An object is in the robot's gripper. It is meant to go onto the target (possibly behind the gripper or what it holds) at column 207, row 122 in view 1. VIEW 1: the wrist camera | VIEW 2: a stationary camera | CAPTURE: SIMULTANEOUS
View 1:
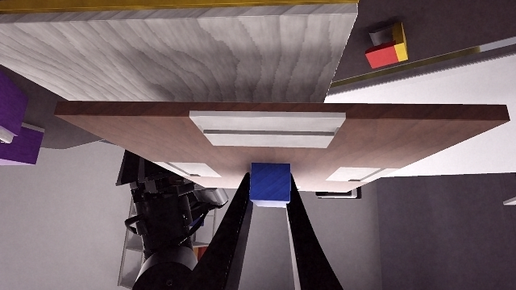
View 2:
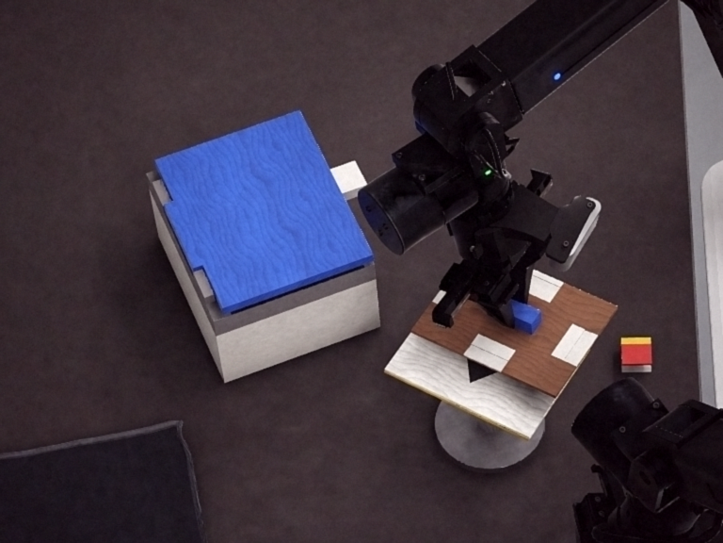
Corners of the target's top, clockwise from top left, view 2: (447, 280), (591, 345), (529, 437), (383, 369)
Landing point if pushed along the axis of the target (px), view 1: (273, 128)
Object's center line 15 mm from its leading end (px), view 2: (513, 310)
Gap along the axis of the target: 18.9 mm
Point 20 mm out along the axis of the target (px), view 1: (203, 162)
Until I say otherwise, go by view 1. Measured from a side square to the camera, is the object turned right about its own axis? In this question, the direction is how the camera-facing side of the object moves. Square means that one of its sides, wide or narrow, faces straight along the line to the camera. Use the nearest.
No
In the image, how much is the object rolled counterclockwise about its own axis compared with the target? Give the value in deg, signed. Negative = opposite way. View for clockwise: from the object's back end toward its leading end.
-1
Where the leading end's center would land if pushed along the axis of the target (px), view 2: (514, 333)
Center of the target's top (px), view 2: (487, 357)
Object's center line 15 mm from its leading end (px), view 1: (271, 195)
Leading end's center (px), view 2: (514, 320)
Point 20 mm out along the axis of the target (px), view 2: (487, 343)
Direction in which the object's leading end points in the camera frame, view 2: [0.09, 0.61, 0.79]
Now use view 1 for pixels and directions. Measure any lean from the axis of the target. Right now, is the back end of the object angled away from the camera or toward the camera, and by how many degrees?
Toward the camera, 2 degrees
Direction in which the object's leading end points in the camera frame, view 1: [0.04, -0.96, 0.28]
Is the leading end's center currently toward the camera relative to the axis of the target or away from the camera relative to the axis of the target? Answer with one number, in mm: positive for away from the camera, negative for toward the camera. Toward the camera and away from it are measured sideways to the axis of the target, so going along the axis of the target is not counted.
+2.5
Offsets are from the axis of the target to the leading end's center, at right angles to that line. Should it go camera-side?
Yes.
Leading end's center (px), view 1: (272, 164)
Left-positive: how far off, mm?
-33.0 mm
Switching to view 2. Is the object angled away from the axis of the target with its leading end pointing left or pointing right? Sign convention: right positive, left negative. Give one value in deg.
+1
